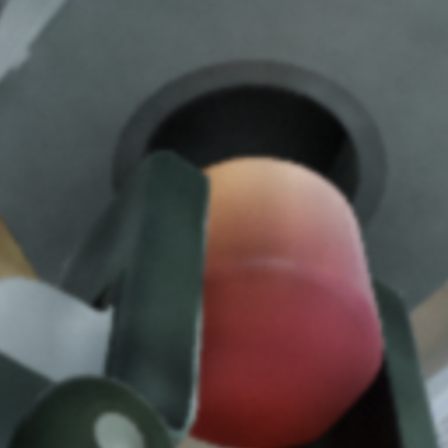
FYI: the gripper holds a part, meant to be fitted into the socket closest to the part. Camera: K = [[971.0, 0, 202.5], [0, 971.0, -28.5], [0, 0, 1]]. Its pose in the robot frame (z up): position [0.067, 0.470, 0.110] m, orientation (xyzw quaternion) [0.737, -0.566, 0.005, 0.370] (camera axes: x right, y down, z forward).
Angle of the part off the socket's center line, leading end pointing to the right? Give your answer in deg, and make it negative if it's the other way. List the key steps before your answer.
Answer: Leading end at [253, 247]
10 mm back along its center line: [256, 304]
If it were straight, that would be at [257, 311]
The difference has a component of 0.1 px to the left
At about 9.15 px/mm, that's 0.1 / 9.15 = 0.0 mm
Its rear end leans asin(0.0 / 10) = 0° that way
=> 0

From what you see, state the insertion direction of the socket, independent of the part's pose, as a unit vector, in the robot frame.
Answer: [0.00, -0.46, -0.89]

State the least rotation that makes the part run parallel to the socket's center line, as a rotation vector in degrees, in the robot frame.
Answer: [2, -4, 2]

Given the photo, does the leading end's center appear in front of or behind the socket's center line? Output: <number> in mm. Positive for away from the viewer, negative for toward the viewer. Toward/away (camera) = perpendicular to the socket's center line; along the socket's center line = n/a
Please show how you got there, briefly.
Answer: Leading end at [253, 247], socket at [249, 177]
Gap along the axis ≈ 12.3 mm
Pushed straight in, it lands at [249, 181]
Its miss has a component of 4.4 px away from the viewer
Scale that way ≈ 6.18 px/mm
Offset = 4.4 / 6.18 = 0.7 mm
=> 0.7

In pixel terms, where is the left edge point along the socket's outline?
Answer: [139, 183]

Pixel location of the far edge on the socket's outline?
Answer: [254, 262]

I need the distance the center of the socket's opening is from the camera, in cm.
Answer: 12.9 cm

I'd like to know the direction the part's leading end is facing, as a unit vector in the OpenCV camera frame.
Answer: [0.01, -0.35, 0.93]
